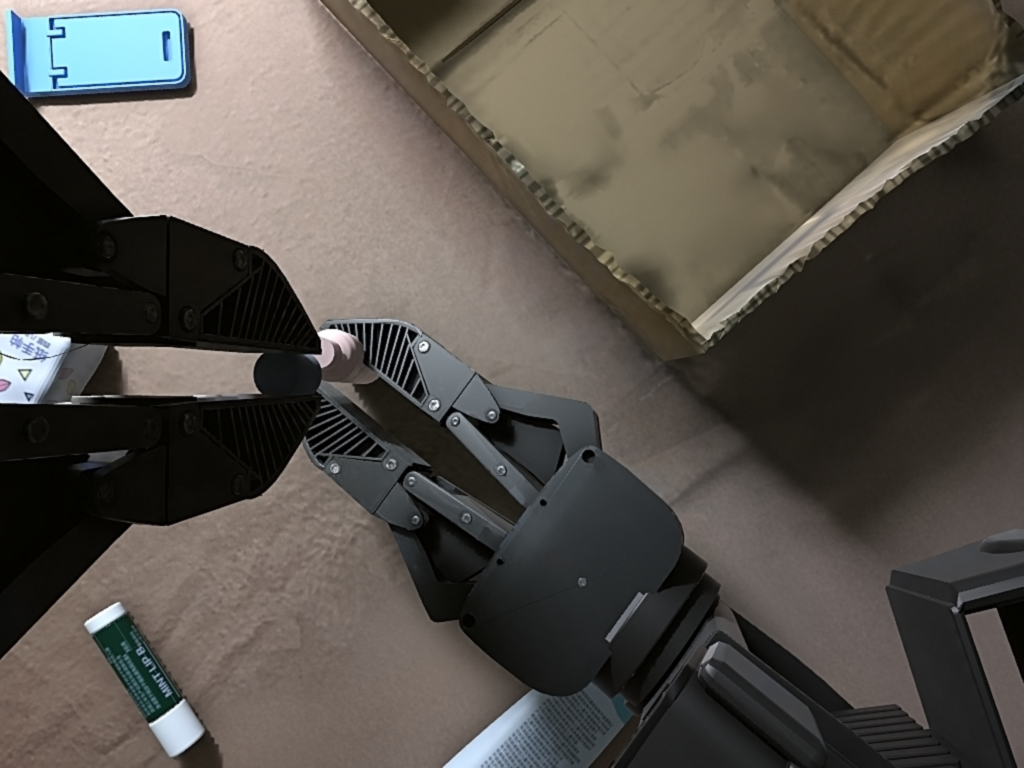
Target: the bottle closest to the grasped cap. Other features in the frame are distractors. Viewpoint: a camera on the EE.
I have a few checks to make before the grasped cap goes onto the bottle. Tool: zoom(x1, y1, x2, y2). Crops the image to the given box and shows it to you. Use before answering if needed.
zoom(260, 310, 380, 430)
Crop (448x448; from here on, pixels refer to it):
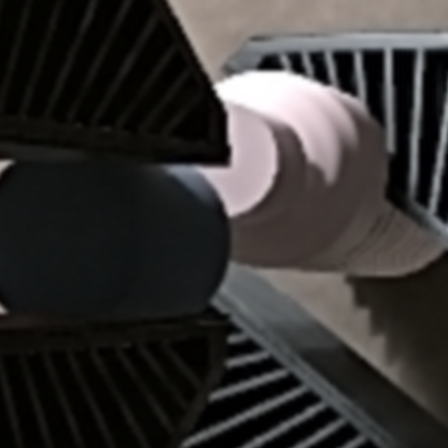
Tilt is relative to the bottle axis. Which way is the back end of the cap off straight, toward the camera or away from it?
Away from the camera, by 15°.
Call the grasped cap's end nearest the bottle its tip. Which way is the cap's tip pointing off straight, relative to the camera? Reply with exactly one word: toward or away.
toward
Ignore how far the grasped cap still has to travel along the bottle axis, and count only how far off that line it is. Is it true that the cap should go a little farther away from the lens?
Yes
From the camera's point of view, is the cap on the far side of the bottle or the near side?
The near side
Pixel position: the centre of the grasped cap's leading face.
[158, 242]
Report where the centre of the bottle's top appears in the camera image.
[218, 159]
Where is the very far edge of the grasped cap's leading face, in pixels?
[82, 230]
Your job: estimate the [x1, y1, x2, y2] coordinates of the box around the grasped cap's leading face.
[81, 154, 236, 330]
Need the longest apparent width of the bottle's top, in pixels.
118
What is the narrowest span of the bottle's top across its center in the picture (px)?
116
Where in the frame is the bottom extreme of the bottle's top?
[210, 218]
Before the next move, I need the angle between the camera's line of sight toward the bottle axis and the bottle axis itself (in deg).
17
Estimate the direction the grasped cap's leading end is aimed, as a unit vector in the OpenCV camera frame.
[0.25, 0.01, 0.97]
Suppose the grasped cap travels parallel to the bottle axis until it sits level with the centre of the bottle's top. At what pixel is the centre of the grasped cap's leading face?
[250, 250]
